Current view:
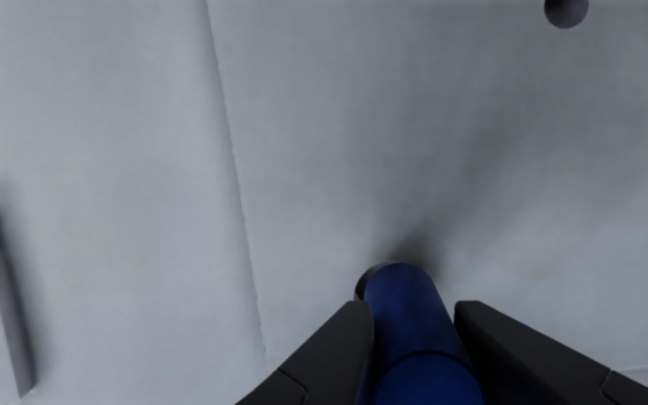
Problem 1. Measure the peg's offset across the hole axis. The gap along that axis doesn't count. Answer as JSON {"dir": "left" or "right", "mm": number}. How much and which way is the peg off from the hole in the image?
{"dir": "right", "mm": 2}
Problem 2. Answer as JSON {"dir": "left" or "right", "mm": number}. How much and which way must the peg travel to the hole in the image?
{"dir": "left", "mm": 2}
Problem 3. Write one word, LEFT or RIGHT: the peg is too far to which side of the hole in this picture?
RIGHT
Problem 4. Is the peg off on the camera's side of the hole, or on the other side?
the camera's side
